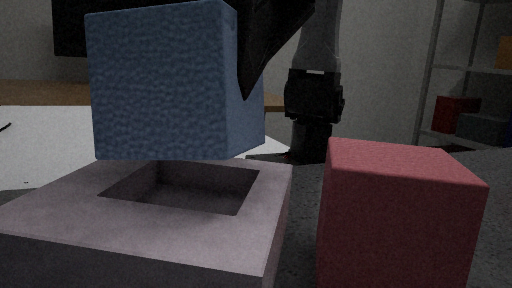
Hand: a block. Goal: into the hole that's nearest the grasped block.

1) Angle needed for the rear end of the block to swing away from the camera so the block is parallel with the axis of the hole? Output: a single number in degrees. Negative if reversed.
-9
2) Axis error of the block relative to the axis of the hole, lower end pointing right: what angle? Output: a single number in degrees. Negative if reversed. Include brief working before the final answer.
Lower end at (190, 151)
50 mm back along its center line: (183, 35)
If it were straight, that would be at (194, 33)
The difference has a component of 10.4 px left
At about 2.43 px/mm, that's 10.4 / 2.43 = 4.3 mm
Its rear end leans asin(4.3 / 50) = 5° that way, so its lower end points right
=> 5
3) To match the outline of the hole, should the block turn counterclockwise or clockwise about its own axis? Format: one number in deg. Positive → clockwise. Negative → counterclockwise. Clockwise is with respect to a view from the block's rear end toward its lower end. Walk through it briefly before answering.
Across its lower end, its midline runs from (135, 151) to (250, 150)
Matched to the hole, that would run from (132, 152) to (251, 150)
So it's rolled about 5° clockwise
=> -5
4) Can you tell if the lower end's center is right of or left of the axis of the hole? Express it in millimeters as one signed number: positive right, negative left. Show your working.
Lower end at (190, 151), hole at (189, 181)
Gap along the axis ≈ 14.1 mm
Pushed straight in, it lands at (189, 181)
Its miss has a component of 0.0 px left
Scale that way ≈ 2.25 px/mm
Offset = 0.0 / 2.25 = 0.0 mm
=> 0.0
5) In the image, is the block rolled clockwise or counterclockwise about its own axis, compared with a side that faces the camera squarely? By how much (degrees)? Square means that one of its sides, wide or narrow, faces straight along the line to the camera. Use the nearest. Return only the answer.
clockwise, 25°
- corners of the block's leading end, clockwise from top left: (93, 160), (165, 144), (266, 143), (228, 160)
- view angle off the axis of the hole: 70°
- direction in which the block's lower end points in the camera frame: [0.04, 0.99, 0.10]
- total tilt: 11°
